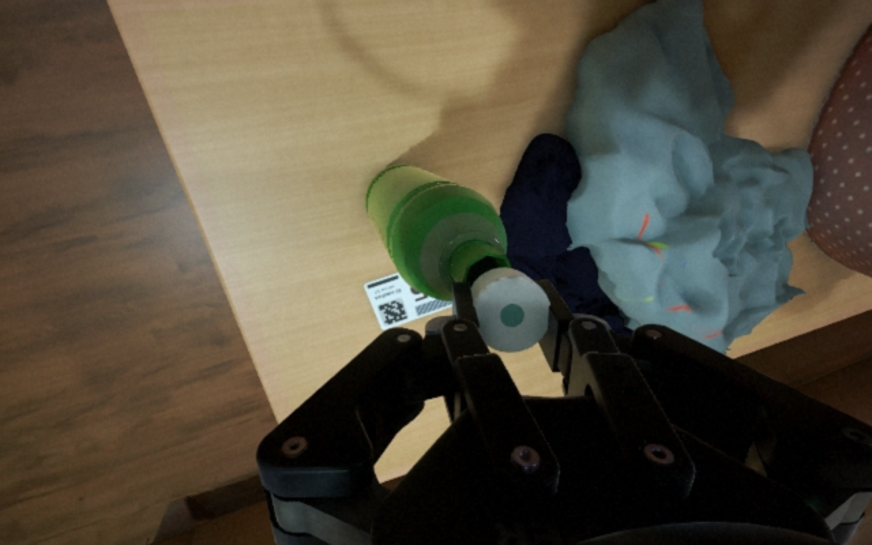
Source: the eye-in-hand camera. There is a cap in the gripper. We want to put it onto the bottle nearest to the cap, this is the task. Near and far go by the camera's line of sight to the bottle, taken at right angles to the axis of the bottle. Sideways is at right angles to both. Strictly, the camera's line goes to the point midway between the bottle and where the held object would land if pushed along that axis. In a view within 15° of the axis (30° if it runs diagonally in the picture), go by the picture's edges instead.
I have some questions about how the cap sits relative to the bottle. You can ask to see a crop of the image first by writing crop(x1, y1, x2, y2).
crop(410, 240, 580, 410)
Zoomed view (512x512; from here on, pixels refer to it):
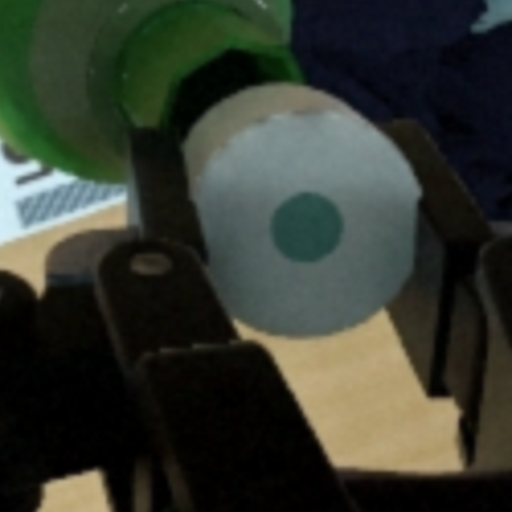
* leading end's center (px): (276, 186)
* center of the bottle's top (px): (235, 118)
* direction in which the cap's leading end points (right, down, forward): [-0.02, -0.18, 0.98]
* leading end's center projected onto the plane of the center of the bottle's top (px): (256, 167)
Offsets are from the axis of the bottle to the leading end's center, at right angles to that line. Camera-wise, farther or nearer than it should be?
Farther
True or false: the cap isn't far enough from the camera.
False
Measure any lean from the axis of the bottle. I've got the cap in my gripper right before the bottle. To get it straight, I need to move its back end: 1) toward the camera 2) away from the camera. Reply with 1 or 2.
2
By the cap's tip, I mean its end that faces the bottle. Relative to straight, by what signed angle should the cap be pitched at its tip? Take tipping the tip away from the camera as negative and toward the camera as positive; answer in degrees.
+17.1°
